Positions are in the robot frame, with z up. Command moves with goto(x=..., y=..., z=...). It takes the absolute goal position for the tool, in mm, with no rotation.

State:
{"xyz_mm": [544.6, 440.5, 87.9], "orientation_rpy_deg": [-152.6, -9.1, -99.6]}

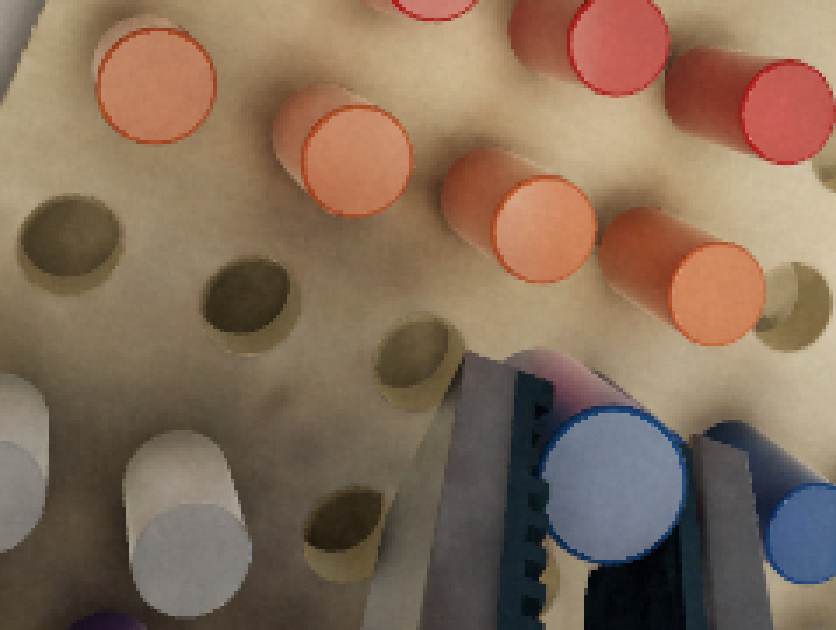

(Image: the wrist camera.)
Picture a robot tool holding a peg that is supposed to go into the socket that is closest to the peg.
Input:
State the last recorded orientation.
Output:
[-152.6, -9.1, -99.6]
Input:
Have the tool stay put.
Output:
goto(x=544.6, y=440.5, z=87.9)
